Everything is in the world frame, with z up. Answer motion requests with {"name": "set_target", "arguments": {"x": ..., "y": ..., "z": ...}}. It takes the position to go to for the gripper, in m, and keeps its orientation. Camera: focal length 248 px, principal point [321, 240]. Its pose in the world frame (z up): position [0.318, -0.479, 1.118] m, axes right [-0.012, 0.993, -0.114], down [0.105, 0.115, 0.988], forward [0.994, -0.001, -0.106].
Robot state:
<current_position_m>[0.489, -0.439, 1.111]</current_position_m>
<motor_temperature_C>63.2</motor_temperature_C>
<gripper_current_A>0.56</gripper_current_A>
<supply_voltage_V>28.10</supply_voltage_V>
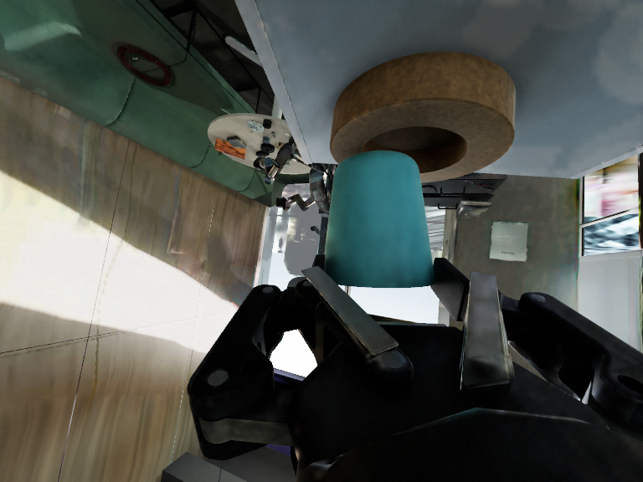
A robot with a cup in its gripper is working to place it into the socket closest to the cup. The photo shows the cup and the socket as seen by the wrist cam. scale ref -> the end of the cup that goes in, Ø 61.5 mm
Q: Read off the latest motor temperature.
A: 63.2 C
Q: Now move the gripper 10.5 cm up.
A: {"name": "set_target", "arguments": {"x": 0.489, "y": -0.439, "z": 1.216}}
